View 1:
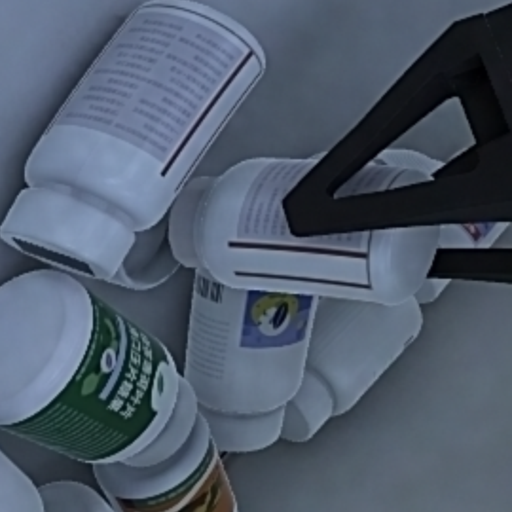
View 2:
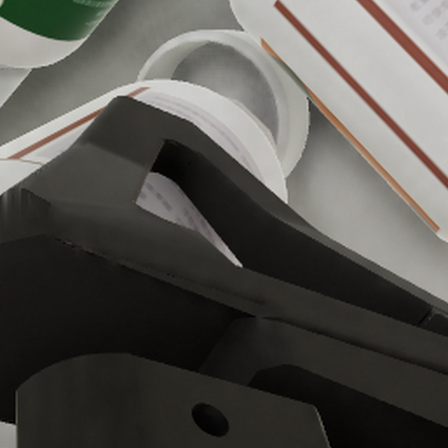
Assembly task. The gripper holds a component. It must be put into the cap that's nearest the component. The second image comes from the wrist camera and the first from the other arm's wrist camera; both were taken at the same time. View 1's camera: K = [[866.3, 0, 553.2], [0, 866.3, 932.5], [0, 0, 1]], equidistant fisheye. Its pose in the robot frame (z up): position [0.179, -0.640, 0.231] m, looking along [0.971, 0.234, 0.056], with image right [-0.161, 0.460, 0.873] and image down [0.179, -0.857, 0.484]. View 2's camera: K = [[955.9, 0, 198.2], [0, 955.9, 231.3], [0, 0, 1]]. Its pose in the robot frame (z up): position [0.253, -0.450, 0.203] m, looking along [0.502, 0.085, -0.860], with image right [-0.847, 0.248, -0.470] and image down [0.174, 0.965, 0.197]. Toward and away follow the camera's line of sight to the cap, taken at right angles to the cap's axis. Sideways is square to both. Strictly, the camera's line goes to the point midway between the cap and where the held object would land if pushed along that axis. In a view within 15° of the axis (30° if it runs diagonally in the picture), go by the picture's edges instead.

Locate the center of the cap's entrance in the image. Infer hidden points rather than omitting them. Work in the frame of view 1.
[159, 237]

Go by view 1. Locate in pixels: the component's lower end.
[197, 221]

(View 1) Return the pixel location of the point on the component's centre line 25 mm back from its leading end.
[260, 223]

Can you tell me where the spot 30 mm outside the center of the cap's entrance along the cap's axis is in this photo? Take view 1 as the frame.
[224, 254]

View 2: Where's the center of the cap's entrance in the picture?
[203, 122]

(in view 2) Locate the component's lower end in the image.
[205, 169]

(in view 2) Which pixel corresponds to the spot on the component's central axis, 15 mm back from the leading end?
[180, 190]

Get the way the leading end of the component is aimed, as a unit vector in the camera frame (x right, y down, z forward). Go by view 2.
[0.34, -0.34, 0.88]

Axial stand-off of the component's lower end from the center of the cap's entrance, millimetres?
9.3 mm

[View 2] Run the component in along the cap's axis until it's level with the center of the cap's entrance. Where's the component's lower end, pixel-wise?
[224, 163]

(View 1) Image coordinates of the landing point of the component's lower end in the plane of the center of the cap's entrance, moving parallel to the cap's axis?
[177, 217]

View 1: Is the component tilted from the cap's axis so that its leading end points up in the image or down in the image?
Down

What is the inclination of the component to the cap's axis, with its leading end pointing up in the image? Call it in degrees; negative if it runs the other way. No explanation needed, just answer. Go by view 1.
-11

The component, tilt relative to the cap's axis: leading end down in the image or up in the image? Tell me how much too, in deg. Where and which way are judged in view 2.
10° up

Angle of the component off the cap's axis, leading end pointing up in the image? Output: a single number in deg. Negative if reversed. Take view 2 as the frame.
10
